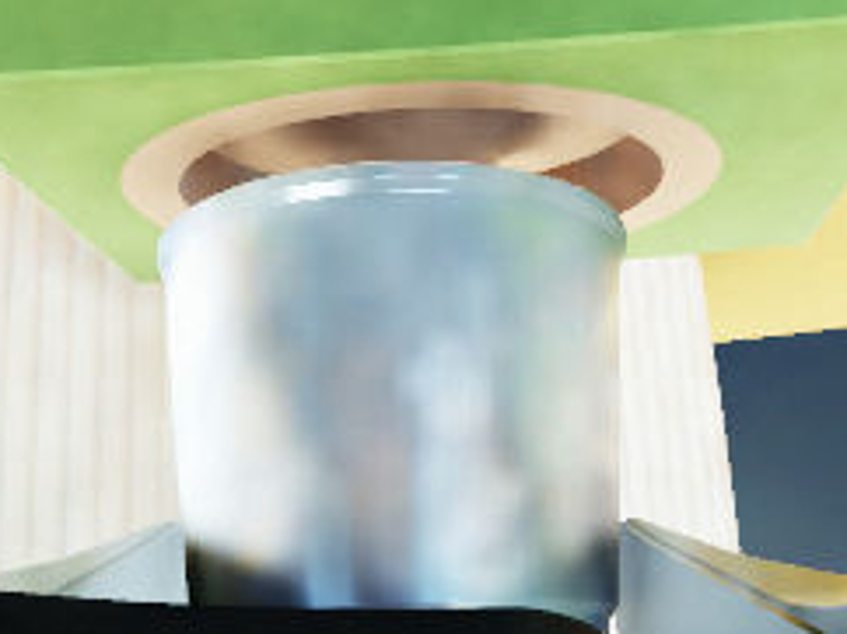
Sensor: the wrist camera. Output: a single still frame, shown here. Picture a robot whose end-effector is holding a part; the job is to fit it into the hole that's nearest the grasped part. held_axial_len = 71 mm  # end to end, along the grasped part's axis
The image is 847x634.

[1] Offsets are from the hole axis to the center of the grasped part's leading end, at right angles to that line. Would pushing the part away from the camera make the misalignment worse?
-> No
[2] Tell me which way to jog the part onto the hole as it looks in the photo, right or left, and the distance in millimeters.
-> Right, 4 millimeters
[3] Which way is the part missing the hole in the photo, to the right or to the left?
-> It's missing it to the left.
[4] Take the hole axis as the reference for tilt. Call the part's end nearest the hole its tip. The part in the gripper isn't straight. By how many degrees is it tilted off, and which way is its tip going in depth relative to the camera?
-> 6°, tip away from the camera
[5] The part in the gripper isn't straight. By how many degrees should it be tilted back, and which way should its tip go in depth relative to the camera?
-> 6°, tip toward the camera
